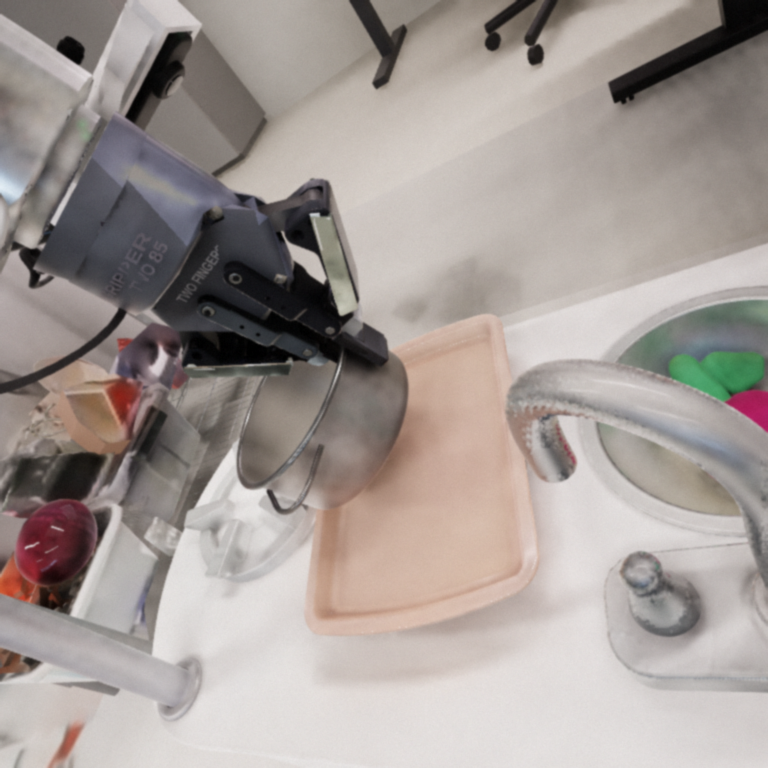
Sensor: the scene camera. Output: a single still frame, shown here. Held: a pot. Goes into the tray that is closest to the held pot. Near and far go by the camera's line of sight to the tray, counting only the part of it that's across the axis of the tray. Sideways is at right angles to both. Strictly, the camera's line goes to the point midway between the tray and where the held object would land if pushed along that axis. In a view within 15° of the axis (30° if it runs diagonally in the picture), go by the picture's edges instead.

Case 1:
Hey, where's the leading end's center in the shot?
(356, 430)
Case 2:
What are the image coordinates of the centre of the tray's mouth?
(409, 454)
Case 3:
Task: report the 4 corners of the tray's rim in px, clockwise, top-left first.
(340, 378), (489, 313), (528, 586), (309, 631)
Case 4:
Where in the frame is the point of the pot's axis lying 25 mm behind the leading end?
(325, 414)
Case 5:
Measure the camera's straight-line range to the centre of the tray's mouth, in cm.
37.2 cm
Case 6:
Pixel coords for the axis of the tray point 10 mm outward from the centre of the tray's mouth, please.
(401, 447)
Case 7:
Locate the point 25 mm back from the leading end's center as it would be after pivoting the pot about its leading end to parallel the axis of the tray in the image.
(334, 409)
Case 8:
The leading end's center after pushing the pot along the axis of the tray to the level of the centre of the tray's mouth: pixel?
(377, 449)
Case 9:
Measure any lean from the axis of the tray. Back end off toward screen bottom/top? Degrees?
Toward screen bottom, 14°
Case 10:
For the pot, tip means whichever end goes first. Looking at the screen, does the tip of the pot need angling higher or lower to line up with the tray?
Lower
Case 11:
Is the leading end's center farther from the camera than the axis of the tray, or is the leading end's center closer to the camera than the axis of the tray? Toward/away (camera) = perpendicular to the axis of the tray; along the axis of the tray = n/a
Farther
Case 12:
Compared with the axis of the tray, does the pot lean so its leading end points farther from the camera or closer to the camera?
Closer
